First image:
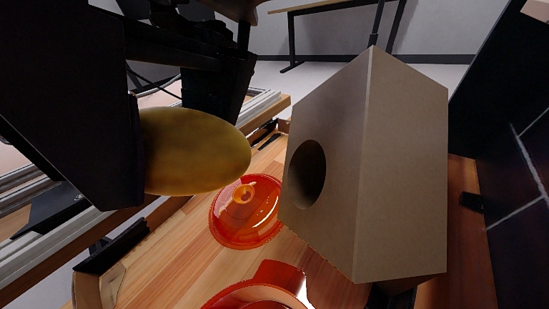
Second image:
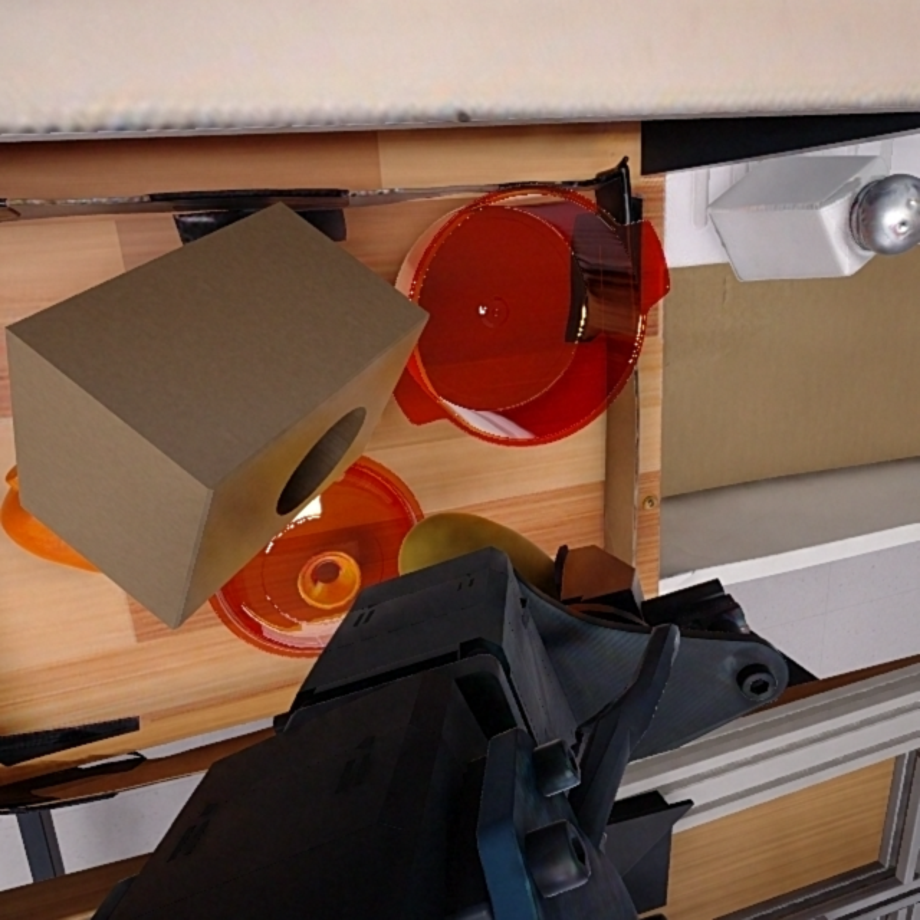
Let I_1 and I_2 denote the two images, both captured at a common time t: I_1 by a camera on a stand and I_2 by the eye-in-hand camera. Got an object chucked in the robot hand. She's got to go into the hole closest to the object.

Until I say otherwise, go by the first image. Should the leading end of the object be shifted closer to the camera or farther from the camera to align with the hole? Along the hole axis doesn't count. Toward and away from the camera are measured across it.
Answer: Farther
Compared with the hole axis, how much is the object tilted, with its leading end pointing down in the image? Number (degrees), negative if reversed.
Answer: -7
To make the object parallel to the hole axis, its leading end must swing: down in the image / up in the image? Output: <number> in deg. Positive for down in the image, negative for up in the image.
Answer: 7
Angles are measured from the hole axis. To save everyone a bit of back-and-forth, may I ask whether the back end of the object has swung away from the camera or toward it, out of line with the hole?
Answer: Away
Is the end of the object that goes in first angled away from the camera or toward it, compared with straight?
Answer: toward
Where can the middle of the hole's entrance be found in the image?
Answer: [303, 172]
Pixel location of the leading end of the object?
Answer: [251, 156]
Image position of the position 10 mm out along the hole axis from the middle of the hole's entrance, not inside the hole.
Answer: [285, 169]
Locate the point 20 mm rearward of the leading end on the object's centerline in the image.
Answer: [201, 153]
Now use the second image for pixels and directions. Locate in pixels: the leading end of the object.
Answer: [408, 532]
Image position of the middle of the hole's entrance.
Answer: [321, 462]
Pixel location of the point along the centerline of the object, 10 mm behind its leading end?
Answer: [441, 556]
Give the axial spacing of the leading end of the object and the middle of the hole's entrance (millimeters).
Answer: 28.4
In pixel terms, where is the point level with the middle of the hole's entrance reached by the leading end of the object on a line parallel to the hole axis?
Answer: [317, 460]
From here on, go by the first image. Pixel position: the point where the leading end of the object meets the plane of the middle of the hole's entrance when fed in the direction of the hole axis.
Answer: [307, 166]
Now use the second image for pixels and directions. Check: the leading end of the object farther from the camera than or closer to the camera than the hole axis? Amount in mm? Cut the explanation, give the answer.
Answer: 4.7 mm closer
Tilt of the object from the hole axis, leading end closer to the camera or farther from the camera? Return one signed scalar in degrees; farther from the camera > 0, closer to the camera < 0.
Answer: -10
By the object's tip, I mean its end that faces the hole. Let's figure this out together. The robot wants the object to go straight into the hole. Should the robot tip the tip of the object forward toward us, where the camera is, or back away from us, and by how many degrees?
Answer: Back away from us, 10 degrees.
